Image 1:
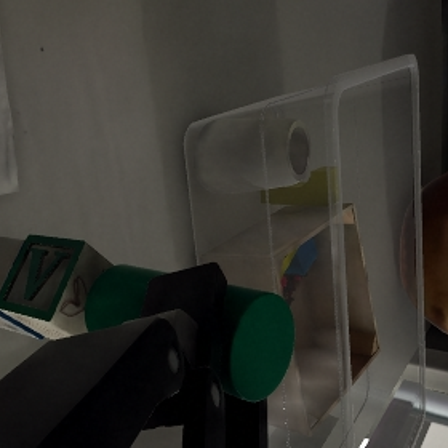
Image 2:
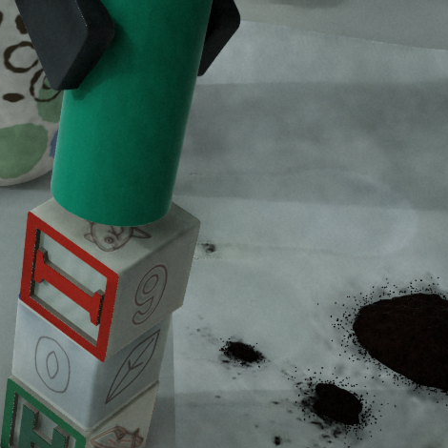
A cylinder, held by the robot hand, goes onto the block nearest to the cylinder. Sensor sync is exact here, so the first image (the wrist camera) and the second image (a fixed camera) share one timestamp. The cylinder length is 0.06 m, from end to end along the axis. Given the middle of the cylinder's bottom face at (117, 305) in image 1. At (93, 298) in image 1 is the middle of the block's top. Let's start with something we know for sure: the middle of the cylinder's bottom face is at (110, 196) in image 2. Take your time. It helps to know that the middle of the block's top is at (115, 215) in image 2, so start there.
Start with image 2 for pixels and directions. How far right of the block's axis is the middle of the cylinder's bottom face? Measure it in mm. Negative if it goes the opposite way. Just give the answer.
-2
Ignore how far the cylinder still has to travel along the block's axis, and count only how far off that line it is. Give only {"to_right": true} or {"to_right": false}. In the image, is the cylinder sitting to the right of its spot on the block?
{"to_right": false}
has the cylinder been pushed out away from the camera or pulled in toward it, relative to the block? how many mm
pulled in toward the camera, 3 mm
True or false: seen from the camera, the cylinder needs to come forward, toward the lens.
False
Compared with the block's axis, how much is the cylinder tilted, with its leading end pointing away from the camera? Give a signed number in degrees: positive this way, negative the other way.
-10
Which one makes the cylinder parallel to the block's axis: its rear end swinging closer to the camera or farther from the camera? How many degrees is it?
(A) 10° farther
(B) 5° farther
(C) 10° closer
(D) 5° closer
C
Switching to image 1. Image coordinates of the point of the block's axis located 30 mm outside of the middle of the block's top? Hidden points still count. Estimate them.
(164, 313)
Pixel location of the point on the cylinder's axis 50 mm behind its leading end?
(232, 341)
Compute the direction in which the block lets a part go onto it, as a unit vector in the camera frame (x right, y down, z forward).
[-0.77, -0.03, 0.64]
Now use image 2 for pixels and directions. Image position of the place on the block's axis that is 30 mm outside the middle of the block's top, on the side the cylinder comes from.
(131, 113)
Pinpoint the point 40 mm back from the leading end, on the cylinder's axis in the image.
(135, 35)
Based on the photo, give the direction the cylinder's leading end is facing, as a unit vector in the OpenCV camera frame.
[-0.15, 0.84, 0.52]
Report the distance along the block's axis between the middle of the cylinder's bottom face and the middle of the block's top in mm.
8 mm
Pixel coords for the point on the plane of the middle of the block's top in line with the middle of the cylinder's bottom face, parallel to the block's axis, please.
(106, 222)
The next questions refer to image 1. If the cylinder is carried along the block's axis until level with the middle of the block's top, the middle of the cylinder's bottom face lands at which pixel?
(99, 301)
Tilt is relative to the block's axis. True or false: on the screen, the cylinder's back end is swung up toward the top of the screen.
False
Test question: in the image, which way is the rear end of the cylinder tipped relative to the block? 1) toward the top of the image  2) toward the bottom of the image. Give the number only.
2
